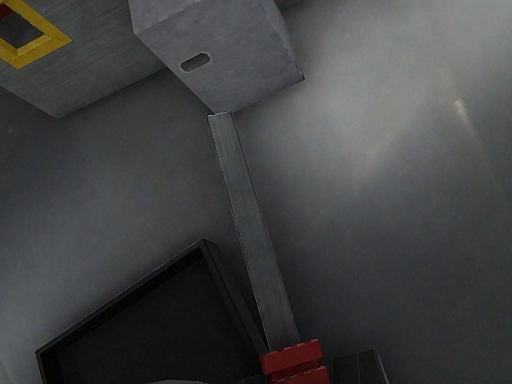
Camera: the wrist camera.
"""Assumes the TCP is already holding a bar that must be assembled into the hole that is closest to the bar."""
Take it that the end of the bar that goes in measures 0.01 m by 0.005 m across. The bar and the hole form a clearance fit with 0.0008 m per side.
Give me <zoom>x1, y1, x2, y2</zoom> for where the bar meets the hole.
<zoom>100, 30, 270, 200</zoom>
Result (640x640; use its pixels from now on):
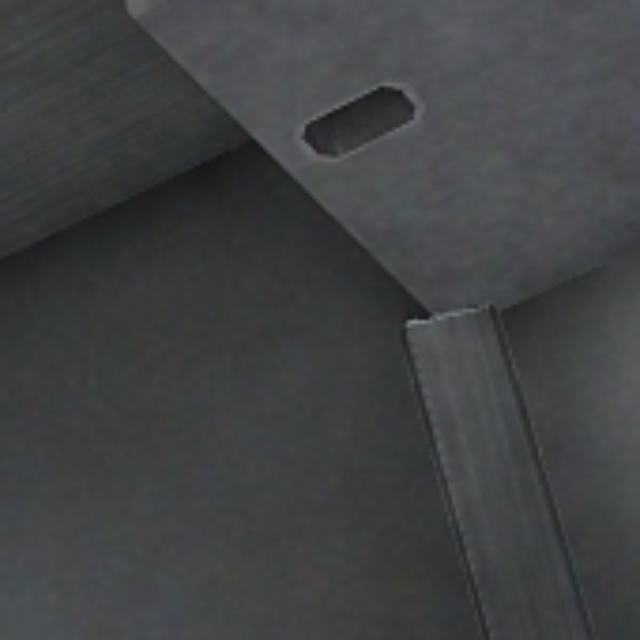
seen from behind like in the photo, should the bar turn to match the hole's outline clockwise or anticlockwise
anticlockwise
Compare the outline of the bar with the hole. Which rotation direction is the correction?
Counterclockwise
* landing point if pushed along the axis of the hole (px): [399, 130]
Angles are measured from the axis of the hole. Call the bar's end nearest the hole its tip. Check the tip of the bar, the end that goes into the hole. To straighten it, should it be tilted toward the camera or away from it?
Away from it
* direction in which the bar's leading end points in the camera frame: [-0.27, -0.91, 0.30]
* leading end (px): [446, 318]
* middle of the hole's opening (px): [359, 122]
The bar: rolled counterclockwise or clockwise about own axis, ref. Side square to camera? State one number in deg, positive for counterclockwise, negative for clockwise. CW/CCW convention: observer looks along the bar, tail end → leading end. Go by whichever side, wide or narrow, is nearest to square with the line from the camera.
-6
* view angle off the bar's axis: 63°
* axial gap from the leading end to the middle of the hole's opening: 23.9 mm
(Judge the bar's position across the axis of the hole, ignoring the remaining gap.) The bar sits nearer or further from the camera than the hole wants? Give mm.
Further, 2.5 mm.
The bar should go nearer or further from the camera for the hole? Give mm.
Nearer, 2.5 mm.
